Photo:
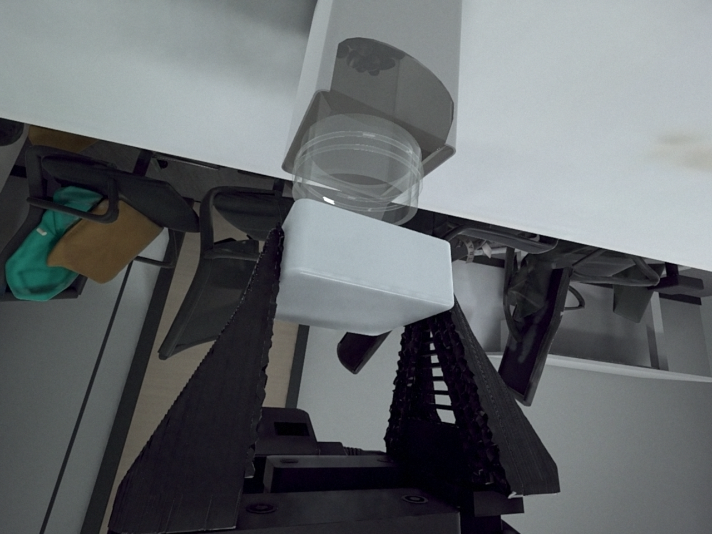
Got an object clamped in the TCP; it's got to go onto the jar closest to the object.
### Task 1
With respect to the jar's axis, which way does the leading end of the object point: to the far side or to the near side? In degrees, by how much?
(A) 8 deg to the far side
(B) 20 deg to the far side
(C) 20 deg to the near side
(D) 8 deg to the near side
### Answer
A
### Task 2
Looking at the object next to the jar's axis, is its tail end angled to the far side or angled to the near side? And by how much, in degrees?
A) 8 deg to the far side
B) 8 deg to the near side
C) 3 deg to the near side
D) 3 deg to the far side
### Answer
B
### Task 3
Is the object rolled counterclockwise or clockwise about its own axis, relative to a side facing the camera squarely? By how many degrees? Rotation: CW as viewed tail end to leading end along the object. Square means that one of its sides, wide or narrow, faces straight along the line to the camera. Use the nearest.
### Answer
clockwise, 22 deg
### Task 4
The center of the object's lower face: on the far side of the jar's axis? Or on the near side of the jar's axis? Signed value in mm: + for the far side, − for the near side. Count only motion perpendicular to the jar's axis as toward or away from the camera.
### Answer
3.3
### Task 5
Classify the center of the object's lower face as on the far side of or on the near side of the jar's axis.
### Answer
far side
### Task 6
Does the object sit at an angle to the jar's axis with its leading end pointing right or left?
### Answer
left
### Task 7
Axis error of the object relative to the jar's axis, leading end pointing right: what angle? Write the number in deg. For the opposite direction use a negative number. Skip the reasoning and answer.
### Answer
-3
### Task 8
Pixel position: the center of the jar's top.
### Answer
(354, 204)
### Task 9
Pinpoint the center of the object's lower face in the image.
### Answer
(348, 255)
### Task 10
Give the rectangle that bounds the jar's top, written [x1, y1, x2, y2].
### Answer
[292, 168, 417, 229]
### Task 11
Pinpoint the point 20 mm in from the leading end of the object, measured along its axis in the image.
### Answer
(345, 301)
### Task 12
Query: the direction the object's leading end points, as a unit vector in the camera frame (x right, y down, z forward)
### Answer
[0.05, -0.91, 0.41]
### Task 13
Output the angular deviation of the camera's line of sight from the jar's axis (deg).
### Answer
63 deg
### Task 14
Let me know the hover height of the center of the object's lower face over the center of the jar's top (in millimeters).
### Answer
21.3 mm
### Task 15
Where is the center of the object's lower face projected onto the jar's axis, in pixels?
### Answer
(348, 252)
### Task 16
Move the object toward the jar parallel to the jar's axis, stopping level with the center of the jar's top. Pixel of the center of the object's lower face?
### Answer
(354, 207)
